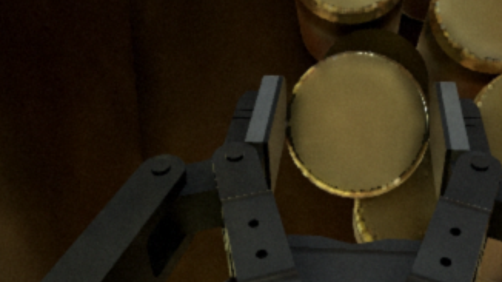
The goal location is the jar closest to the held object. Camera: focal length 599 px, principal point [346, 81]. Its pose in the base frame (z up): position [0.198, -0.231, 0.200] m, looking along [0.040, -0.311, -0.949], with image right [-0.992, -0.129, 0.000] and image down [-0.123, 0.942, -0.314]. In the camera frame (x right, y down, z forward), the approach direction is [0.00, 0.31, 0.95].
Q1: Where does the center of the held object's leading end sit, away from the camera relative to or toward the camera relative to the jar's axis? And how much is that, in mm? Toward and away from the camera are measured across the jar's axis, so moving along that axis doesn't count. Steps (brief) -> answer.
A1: Lower end at [357, 124], jar at [373, 79]
Gap along the axis ≈ 14.3 mm
Pushed straight on, it lands at [356, 133]
Its miss has a component of 56.0 px toward the camera
Scale that way ≈ 2.51 px/mm
Offset = 56.0 / 2.51 = 22.3 mm
Answer: 22.3 mm toward
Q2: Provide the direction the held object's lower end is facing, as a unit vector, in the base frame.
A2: [0.01, -0.16, -0.99]
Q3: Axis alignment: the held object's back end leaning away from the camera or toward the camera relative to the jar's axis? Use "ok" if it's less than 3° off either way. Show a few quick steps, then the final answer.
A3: Lower end at [357, 124]
10 mm back along its center line: [357, 122]
If it were straight, that would be at [357, 117]
The difference has a component of 4.5 px toward the camera
At about 2.86 px/mm, that's 4.5 / 2.86 = 1.6 mm
Its back end leans asin(1.6 / 10) = 9° that way, so its lower end points away from the camera
Answer: toward
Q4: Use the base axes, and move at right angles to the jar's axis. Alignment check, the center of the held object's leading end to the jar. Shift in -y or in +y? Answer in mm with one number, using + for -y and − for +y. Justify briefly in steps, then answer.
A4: Move right ≈ 4.1 mm, along [-1.00, -0.02, 0.00]
Move away from the camera ≈ 22.3 mm, along [0.02, -1.00, 0.00]
y: 4.1 × -0.02 + 22.3 × -1.0 = -22.4 mm
Answer: 22.4
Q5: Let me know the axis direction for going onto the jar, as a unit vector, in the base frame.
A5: [0.00, 0.00, -1.00]
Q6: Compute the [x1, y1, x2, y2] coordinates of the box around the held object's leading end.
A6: [285, 54, 428, 197]
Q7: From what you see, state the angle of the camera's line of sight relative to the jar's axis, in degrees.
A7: 19
